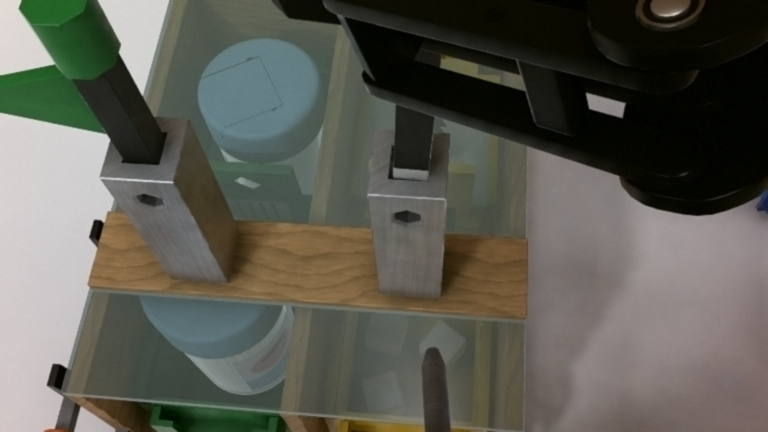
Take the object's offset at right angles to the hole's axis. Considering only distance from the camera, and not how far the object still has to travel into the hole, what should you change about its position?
Move it closer to the camera
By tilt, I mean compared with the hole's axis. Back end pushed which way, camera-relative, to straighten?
Away from the camera.
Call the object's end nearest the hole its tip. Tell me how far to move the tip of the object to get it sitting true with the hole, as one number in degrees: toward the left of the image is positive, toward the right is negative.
-6°
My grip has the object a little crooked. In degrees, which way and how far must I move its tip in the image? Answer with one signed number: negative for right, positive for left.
-6°
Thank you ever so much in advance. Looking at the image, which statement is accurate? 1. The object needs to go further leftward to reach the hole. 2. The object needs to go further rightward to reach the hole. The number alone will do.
1
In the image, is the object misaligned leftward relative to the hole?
No
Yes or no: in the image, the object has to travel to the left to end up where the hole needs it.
Yes
